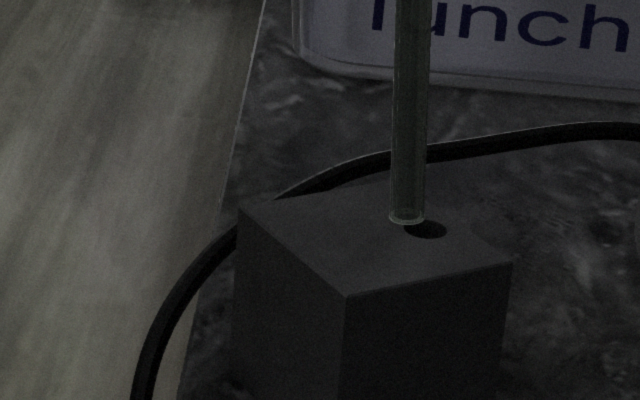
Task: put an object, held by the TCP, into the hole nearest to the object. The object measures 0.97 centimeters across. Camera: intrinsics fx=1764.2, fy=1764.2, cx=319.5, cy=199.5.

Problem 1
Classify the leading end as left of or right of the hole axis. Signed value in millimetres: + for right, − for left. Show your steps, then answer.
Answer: Leading end at (406, 217), hole at (425, 229)
Gap along the axis ≈ 2.2 mm
Pushed straight in, it lands at (405, 225)
Its miss has a component of 19.8 px left
Scale that way ≈ 3.6 px/mm
Offset = 19.8 / 3.6 = 5.5 mm
Answer: -5.5

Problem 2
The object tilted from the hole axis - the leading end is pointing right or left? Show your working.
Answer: Leading end at (406, 217)
50 mm back along its center line: (412, 46)
If it were straight, that would be at (424, 48)
The difference has a component of 12.3 px left
At about 3.75 px/mm, that's 12.3 / 3.75 = 3.3 mm
Its back end leans asin(3.3 / 50) = 4° that way, so its leading end points right
Answer: right

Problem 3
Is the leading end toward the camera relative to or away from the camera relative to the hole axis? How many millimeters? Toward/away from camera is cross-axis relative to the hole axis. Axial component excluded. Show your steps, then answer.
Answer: Leading end at (406, 217), hole at (425, 229)
Gap along the axis ≈ 2.2 mm
Pushed straight in, it lands at (405, 225)
Its miss has a component of 1.9 px away from the camera
Scale that way ≈ 1.52 px/mm
Offset = 1.9 / 1.52 = 1.2 mm
Answer: away, 1.2 mm
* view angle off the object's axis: 67°
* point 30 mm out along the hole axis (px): (436, 129)
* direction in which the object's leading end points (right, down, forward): [-0.01, 0.92, 0.39]
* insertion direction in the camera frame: [-0.07, 0.91, 0.41]
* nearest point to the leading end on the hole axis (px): (426, 221)
